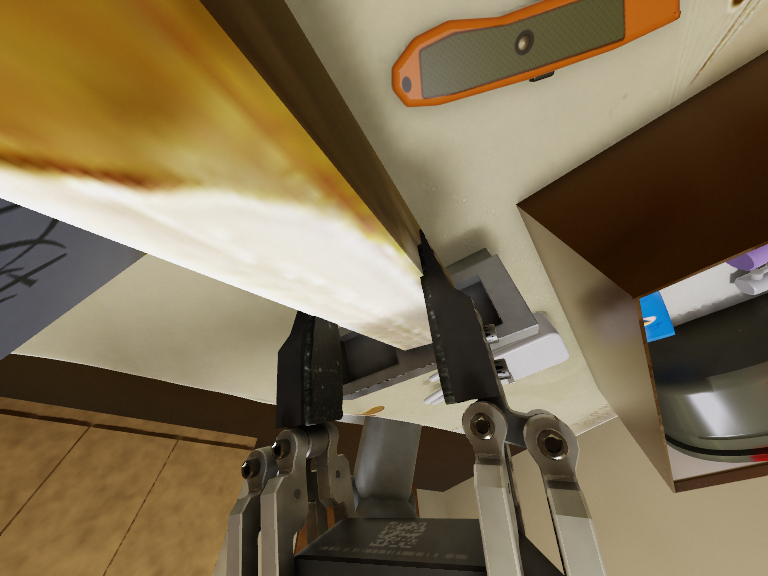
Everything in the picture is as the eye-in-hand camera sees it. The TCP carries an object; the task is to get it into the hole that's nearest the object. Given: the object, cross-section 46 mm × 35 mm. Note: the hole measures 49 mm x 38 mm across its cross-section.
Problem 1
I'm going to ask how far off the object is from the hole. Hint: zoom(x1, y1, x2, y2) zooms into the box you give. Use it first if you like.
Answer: zoom(210, 60, 580, 430)
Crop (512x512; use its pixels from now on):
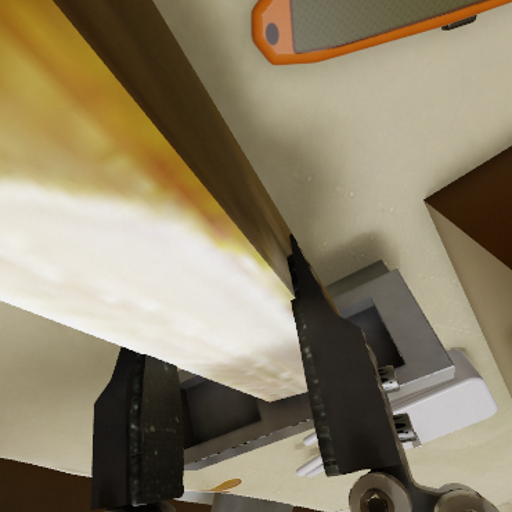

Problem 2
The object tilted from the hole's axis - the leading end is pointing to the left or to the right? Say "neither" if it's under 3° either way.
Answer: neither

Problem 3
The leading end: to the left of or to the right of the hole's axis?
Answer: Left

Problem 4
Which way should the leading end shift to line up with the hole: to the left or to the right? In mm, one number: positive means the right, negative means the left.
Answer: 17.1

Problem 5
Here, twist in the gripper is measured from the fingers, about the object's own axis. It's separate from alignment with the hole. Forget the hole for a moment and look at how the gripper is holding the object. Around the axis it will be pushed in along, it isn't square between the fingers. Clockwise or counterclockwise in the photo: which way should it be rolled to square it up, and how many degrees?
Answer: clockwise, 2 degrees

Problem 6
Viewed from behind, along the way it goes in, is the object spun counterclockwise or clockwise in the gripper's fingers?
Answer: counterclockwise

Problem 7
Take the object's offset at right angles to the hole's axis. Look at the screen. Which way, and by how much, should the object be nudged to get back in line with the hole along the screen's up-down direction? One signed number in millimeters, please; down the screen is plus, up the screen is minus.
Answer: -2.7 mm

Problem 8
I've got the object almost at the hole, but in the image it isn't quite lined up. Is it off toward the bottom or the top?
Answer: bottom

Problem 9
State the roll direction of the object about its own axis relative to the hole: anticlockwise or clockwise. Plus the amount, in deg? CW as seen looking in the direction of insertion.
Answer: Clockwise, 6°

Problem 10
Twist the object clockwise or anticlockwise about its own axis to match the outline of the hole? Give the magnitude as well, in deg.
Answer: Anticlockwise, 6°
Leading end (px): (304,356)
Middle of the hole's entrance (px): (339,348)
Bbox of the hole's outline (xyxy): [283, 296, 405, 402]
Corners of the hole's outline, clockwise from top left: (283,335), (370,296), (405,364), (307,402)
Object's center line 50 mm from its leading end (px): (267,325)
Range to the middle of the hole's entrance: 18.7 cm
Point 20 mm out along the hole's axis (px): (329,336)
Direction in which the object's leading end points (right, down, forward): [0.44, 0.34, 0.83]
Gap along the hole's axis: 3.8 mm
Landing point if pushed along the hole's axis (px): (306,358)
